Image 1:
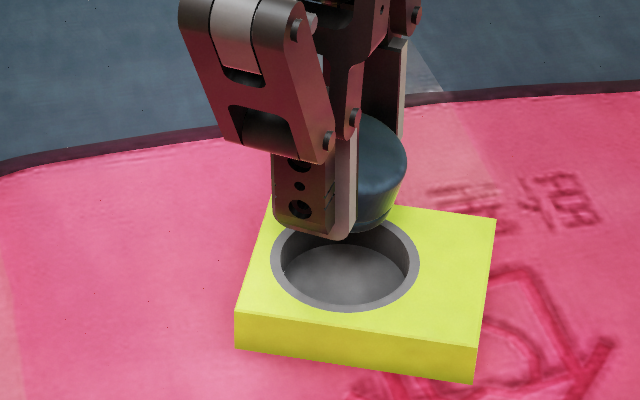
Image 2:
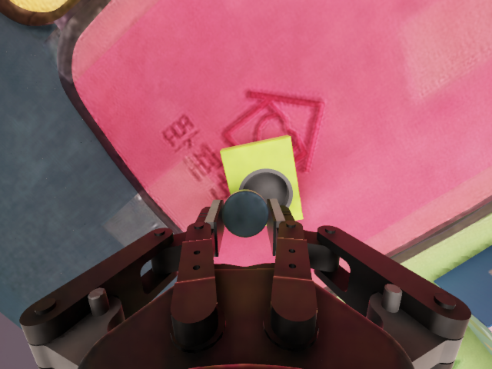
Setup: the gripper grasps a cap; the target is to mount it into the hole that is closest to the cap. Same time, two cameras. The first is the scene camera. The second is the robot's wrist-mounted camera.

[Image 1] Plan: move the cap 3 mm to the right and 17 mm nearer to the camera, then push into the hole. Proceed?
Not yet. Swing the cap's back end 14 degrees to the left and 6 degrees further from the camera, pivoting on its leading end. Then make that move, and push it straight in.
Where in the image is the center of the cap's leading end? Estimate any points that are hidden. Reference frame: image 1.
(337, 189)
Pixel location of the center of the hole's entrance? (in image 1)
(344, 259)
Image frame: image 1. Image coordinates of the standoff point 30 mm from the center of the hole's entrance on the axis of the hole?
(349, 176)
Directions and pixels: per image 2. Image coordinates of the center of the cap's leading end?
(245, 211)
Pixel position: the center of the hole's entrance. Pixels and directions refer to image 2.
(265, 195)
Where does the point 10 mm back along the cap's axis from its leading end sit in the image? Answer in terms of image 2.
(245, 212)
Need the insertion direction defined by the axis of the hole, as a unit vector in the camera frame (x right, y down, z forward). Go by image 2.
[0.02, -0.28, 0.96]
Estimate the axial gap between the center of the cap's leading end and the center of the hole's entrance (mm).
10
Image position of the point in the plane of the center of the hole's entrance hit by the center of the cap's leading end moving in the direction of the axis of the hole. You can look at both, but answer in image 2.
(245, 205)
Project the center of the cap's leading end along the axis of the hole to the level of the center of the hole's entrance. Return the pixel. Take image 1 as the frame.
(335, 217)
